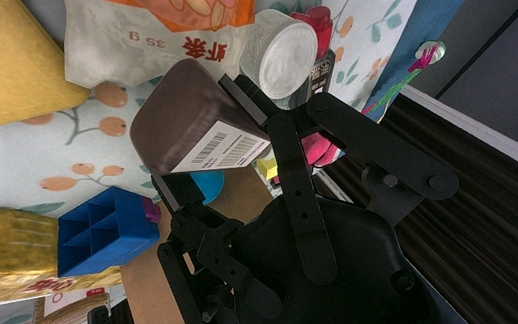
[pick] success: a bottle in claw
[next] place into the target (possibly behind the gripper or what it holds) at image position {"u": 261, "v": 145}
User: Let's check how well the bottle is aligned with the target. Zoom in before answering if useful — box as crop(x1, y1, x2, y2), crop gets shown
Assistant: crop(160, 70, 320, 230)
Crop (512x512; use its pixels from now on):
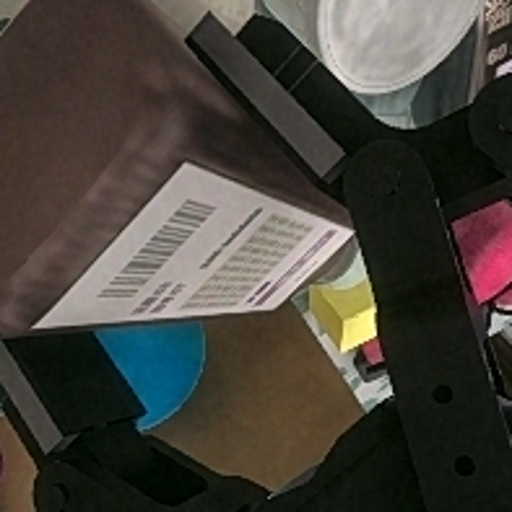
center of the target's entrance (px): (323, 242)
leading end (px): (318, 240)
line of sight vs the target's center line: 37°
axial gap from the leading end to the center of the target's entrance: 8.7 mm
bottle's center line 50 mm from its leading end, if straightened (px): (237, 214)
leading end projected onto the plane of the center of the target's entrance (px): (329, 243)

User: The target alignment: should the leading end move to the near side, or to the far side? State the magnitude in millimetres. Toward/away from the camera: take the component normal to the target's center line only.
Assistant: far side, 3.3 mm

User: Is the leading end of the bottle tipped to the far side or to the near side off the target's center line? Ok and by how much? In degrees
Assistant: far side, 19°

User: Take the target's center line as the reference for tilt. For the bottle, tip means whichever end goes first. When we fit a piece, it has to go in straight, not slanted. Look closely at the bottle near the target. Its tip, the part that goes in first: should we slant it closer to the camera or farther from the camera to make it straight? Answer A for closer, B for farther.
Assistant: A
